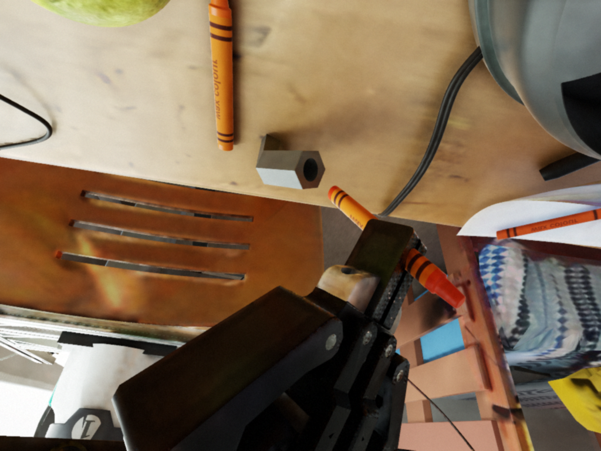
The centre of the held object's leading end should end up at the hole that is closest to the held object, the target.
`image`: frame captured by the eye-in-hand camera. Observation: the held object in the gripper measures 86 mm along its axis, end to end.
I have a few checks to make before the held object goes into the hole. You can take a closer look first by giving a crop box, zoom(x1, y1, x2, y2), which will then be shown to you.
zoom(280, 140, 410, 270)
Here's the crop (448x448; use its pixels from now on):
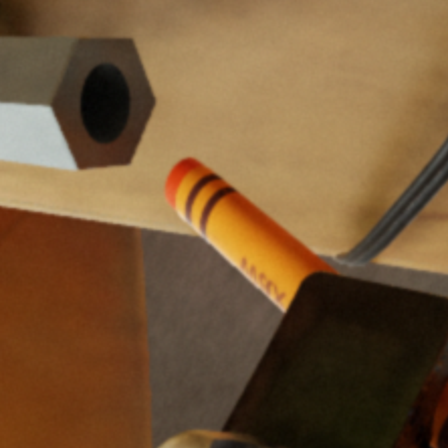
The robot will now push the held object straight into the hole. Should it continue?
Not yet. Tilt the held object's tail end 19.7° toward the top of the picture and 13.6° away from the viewer, pivoting on its leading end. Shift the held object 10.5 mm toward the top of the picture and 15.2 mm toward the viewer. Then guide it straight in.
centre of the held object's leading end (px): (181, 180)
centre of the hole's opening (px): (105, 103)
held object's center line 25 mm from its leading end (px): (268, 255)
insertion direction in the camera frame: [-0.66, -0.18, 0.73]
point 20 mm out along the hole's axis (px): (207, 110)
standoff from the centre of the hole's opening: 3.3 mm
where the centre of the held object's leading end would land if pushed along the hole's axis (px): (166, 178)
